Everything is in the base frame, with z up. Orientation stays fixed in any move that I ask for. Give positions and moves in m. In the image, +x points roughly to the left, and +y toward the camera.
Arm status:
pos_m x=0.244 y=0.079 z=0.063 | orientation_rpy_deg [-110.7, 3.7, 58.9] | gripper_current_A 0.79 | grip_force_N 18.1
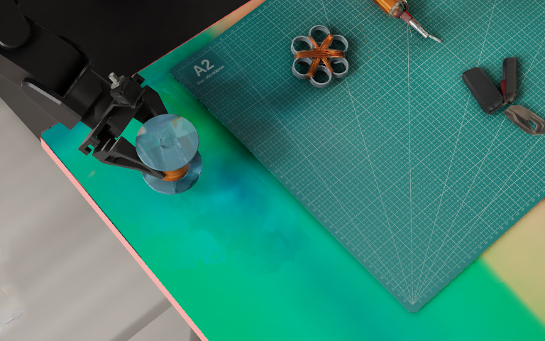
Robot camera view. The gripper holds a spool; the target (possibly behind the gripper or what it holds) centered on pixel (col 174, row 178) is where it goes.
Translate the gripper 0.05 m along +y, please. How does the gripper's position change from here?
x=0.000 y=0.050 z=0.000
